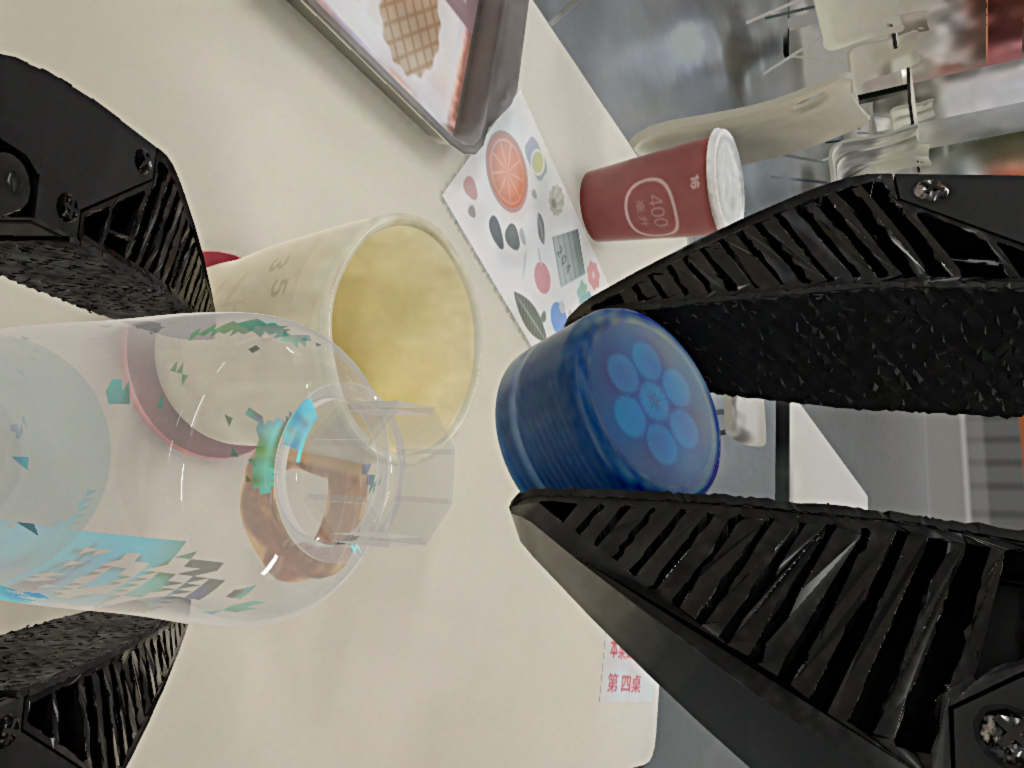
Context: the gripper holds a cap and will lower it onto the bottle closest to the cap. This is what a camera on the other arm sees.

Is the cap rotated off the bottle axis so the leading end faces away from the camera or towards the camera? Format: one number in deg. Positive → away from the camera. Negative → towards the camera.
+19
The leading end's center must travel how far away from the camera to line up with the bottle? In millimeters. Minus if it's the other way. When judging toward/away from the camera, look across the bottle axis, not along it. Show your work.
Leading end at (574, 439), bottle at (412, 474)
Gap along the axis ≈ 29.2 mm
Pushed straight on, it lands at (424, 439)
Its miss has a component of 11.4 px away from the camera
Scale that way ≈ 3.66 px/mm
Offset = 11.4 / 3.66 = 3.1 mm
Final answer: -3.1
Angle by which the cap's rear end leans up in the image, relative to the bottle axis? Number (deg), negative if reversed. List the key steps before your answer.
Leading end at (574, 439)
10 mm back along its center line: (620, 417)
If it were straight, that would be at (635, 440)
The difference has a component of 21.7 px up in the image
At about 6.87 px/mm, that's 21.7 / 6.87 = 3.2 mm
Its rear end leans asin(3.2 / 10) = 19° that way, so its leading end points down in the image
Final answer: +19
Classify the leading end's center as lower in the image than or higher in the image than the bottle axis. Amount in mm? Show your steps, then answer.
Leading end at (574, 439), bottle at (412, 474)
Gap along the axis ≈ 29.2 mm
Pushed straight on, it lands at (424, 439)
Its miss has a component of 35.0 px up in the image
Scale that way ≈ 5.85 px/mm
Offset = 35.0 / 5.85 = 6.0 mm
Final answer: higher, 6.0 mm
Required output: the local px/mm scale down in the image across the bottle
5.9
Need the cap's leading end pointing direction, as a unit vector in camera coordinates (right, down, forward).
[-0.61, 0.37, 0.70]
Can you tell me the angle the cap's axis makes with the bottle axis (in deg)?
26°
